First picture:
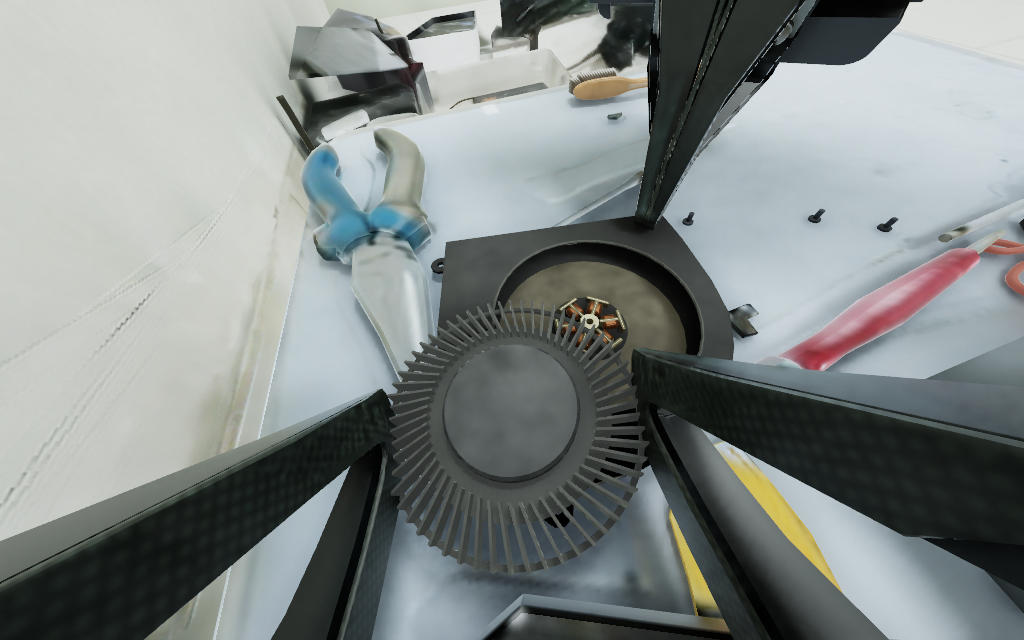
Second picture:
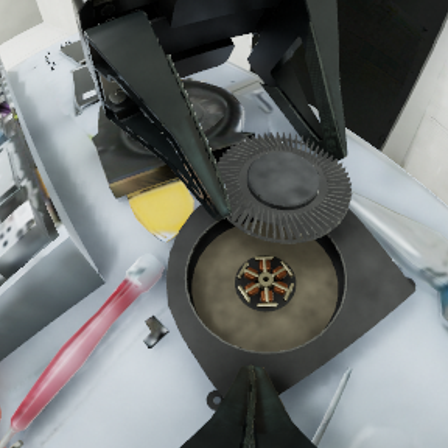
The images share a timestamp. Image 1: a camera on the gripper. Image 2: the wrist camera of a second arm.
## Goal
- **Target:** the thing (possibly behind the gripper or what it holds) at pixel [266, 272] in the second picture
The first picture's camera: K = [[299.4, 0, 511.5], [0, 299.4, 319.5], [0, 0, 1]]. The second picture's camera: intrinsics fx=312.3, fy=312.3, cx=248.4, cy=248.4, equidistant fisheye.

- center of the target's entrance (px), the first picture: (592, 310)
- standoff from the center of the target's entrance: 5.5 mm
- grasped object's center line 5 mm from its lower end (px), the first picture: (509, 403)
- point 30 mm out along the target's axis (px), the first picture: (611, 232)
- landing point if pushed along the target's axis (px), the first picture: (513, 416)
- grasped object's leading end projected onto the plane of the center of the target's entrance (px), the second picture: (282, 192)
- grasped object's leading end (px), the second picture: (282, 184)

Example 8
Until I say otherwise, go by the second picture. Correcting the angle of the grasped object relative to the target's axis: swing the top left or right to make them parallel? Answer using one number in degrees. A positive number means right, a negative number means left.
-1

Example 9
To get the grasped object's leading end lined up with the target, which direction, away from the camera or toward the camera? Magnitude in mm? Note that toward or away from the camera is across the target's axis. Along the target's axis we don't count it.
toward, 39.7 mm

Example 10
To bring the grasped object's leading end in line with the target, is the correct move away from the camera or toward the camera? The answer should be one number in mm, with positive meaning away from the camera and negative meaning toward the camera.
-39.7
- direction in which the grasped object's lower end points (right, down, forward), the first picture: [0.10, 0.56, 0.82]
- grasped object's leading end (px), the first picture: (512, 410)
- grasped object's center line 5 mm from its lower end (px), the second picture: (284, 176)

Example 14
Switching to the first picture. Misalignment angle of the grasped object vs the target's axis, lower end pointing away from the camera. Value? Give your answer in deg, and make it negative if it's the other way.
-1
